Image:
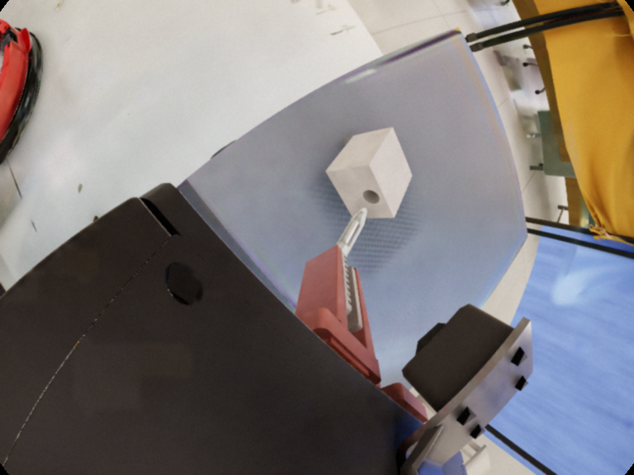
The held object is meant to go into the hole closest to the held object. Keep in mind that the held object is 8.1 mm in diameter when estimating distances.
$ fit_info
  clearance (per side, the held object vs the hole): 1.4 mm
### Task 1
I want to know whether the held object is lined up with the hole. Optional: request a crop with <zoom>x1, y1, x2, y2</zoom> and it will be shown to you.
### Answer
<zoom>310, 160, 410, 260</zoom>
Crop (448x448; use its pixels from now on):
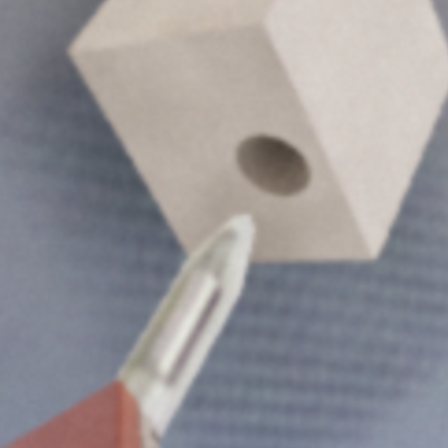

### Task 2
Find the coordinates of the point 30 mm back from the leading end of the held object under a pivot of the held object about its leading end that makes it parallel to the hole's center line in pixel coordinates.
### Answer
[156, 379]

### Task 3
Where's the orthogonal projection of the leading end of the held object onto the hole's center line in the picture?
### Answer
[258, 192]

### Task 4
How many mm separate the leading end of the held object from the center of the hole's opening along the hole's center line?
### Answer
5.6 mm

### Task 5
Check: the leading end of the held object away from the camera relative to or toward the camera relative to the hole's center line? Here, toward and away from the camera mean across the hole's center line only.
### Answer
away

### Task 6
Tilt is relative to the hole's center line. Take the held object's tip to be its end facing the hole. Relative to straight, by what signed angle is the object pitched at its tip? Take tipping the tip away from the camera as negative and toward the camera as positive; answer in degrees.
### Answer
-6°

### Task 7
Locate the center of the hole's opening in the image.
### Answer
[272, 166]

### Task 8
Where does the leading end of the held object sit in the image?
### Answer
[247, 217]

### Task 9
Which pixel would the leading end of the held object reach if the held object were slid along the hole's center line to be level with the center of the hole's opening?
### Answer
[261, 190]

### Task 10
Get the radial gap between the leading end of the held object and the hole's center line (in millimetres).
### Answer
5.6 mm
